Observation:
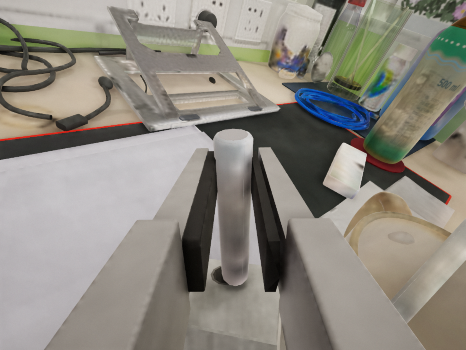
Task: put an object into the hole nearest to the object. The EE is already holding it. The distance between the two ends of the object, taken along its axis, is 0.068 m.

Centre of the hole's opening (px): (228,274)
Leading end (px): (235,275)
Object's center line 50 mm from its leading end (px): (233,183)
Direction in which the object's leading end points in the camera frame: [0.01, 0.84, 0.54]
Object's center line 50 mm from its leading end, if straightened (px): (234,164)
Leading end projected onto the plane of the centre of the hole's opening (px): (235,285)
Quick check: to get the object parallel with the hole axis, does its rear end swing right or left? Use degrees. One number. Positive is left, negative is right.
-0.5
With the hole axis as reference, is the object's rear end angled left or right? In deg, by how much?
Left, 0.5 deg
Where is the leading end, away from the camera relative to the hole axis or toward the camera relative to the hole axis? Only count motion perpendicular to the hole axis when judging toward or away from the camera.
Toward
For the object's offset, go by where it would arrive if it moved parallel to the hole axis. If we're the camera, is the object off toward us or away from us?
toward us
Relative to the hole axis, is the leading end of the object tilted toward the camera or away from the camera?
Away
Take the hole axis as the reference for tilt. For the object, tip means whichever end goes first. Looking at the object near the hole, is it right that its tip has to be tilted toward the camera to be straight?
Yes
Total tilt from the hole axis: 21.9 deg
